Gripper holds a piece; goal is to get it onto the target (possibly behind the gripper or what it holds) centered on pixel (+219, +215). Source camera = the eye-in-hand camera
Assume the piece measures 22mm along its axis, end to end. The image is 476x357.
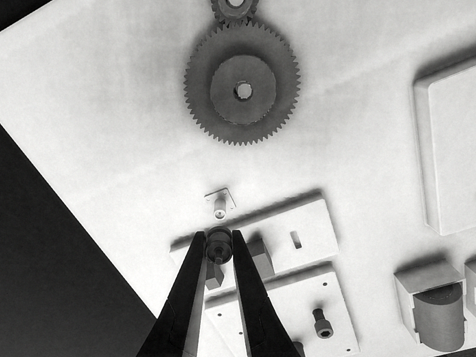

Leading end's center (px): [219, 238]
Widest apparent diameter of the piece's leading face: 28 px
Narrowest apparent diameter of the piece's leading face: 25 px
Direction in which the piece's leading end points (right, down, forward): [0.02, -0.29, 0.96]
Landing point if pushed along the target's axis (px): [220, 209]

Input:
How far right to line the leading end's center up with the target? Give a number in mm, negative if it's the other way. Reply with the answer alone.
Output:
-0.4

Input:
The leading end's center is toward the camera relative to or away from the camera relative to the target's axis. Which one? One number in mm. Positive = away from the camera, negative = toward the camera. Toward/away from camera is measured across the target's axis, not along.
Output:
-3.9

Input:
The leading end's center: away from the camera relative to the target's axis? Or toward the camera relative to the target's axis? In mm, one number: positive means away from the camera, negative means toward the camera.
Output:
-3.9

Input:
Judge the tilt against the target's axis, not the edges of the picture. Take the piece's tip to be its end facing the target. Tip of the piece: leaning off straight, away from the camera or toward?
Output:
Away
